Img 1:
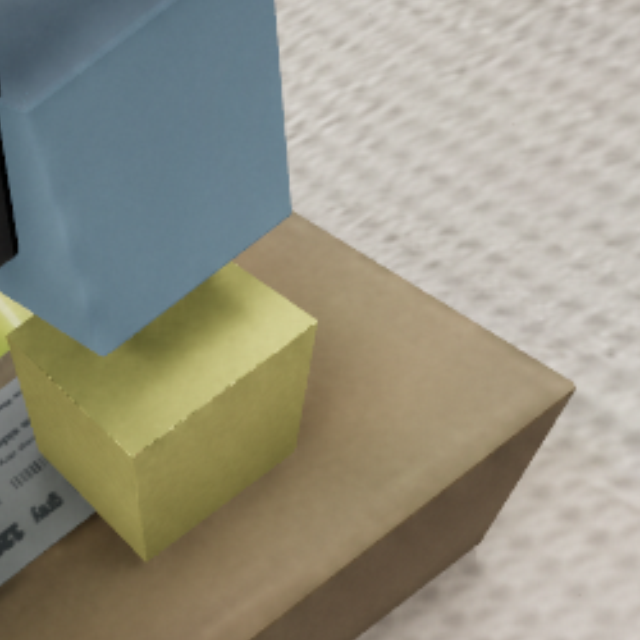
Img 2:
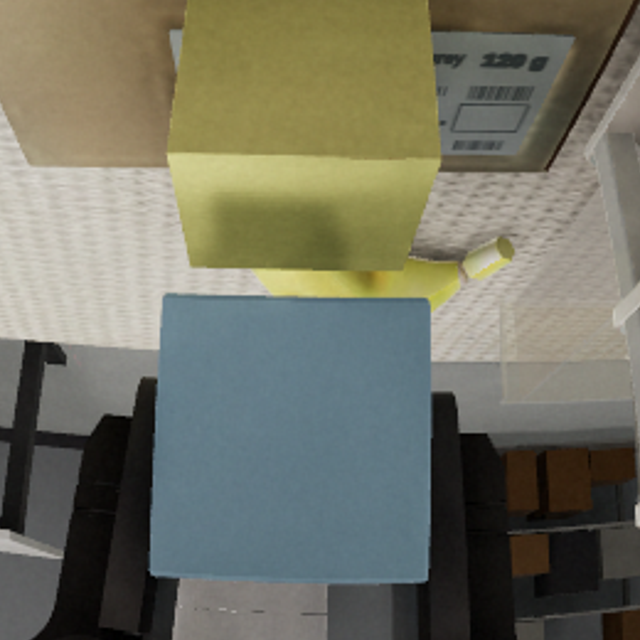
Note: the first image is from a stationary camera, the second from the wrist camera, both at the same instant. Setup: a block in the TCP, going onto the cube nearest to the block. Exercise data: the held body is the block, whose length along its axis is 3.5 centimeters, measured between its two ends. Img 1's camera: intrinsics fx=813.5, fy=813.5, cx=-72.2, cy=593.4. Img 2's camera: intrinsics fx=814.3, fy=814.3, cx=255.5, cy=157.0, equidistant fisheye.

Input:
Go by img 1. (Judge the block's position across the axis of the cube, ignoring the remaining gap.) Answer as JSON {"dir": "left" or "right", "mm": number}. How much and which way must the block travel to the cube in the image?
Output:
{"dir": "right", "mm": 2.8}
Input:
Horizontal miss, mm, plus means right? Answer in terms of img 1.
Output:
-2.8 mm
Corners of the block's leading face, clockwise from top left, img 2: [161, 291], [431, 296], [397, 332], [193, 329]
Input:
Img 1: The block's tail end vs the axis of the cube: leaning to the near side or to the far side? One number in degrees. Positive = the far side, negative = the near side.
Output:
+10
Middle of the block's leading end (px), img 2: [296, 316]
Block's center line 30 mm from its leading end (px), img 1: [69, 46]
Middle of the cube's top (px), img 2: [300, 221]
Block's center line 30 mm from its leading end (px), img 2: [290, 525]
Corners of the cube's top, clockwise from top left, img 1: [2, 334], [166, 213], [320, 320], [132, 459]
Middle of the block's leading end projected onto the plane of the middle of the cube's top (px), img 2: [297, 238]
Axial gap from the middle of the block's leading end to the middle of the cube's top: 12.5 mm
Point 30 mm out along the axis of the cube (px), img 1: [136, 169]
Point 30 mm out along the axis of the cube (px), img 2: [296, 426]
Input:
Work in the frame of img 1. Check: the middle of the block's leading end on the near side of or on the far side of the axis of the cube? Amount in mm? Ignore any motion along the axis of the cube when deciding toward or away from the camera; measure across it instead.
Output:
Far side, 4.6 mm
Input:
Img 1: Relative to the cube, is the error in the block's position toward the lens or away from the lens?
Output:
Away from the lens
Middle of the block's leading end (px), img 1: [123, 251]
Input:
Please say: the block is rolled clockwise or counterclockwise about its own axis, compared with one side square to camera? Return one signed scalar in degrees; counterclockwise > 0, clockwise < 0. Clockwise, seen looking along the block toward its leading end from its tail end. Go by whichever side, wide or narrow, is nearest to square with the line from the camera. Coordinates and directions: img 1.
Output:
+30
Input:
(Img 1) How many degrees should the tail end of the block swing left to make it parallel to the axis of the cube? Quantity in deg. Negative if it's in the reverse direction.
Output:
-7
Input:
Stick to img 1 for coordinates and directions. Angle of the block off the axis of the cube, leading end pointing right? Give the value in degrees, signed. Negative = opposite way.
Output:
+7
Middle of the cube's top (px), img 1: [150, 328]
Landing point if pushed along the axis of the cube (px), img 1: [130, 309]
